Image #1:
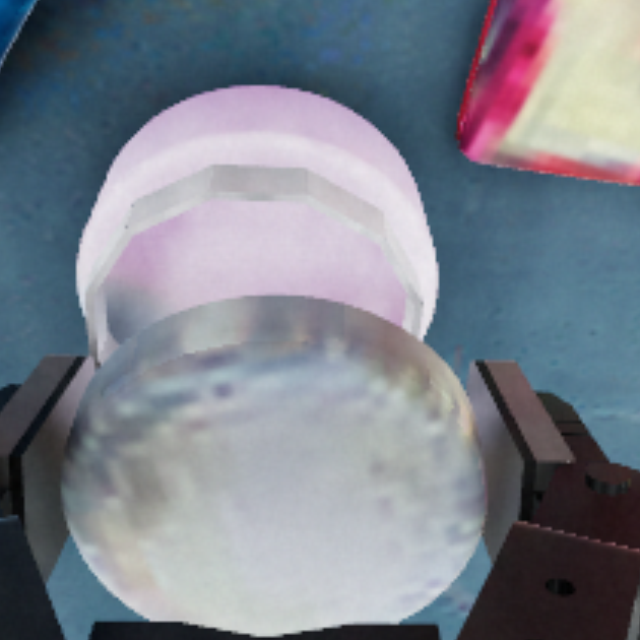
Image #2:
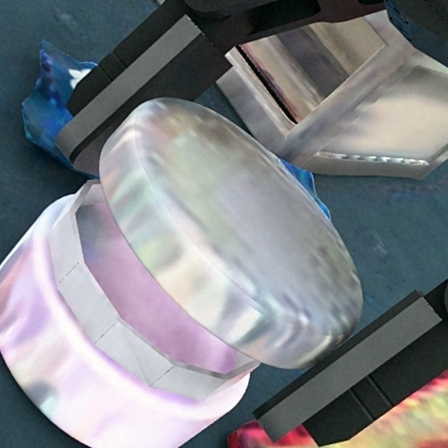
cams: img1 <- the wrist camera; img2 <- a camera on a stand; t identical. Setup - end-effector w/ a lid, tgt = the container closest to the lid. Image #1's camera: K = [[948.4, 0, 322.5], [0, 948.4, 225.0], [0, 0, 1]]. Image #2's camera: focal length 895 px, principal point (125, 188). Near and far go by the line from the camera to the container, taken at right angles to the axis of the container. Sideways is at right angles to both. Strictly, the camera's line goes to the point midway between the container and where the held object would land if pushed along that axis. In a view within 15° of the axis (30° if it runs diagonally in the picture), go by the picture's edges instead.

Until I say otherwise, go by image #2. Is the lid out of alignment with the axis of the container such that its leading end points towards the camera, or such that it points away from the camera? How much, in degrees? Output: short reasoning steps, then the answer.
Leading end at (219, 239)
10 mm back along its center line: (254, 207)
If it were straight, that would be at (253, 207)
The difference has a component of 1.0 px away from the camera
At about 2.23 px/mm, that's 1.0 / 2.23 = 0.4 mm
Its rear end leans asin(0.4 / 10) = 2° that way, so its leading end points towards the camera
=> Towards, 2°
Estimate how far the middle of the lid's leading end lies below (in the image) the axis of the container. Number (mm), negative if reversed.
2.0
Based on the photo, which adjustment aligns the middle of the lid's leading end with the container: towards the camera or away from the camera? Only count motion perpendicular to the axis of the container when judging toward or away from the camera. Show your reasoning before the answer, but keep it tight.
Image #2: leading end at (219, 239), container at (173, 270)
Image #1: leading end at (277, 461), container at (253, 334)
Let g be the gap along the axis, d the offset away from image #2's camera, and s the offset downward in image #2
s ≈ 2.0 mm
In image #2 it looks 10.9 mm out along the axis: 0.85 g + 0.52 d = 10.9
In image #1 it looks 18.4 mm out along the axis: 0.63 g - 0.74 d - 0.22 s = 18.4
Solving: g = 18.7 mm, d = -9.6 mm
=> Away
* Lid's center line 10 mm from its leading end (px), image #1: (275, 513)
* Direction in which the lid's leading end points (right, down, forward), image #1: [-0.02, -0.50, 0.87]
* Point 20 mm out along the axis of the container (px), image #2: (233, 213)
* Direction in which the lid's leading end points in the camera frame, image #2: [-0.61, 0.64, 0.46]
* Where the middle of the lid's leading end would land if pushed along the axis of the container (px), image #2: (161, 293)
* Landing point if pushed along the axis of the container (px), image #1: (279, 376)
